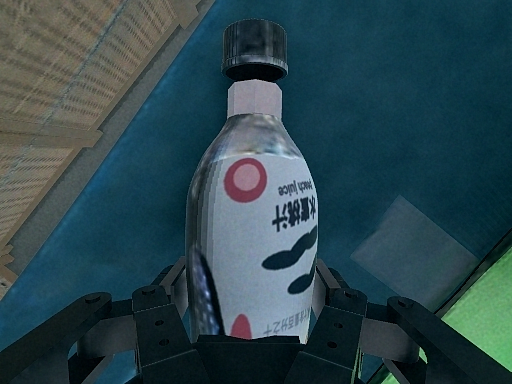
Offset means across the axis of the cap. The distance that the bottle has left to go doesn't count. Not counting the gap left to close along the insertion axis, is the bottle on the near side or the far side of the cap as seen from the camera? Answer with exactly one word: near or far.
far

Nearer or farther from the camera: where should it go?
nearer

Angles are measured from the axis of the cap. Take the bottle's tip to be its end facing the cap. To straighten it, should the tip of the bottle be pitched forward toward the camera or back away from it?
The tip should be pitched forward toward the camera.
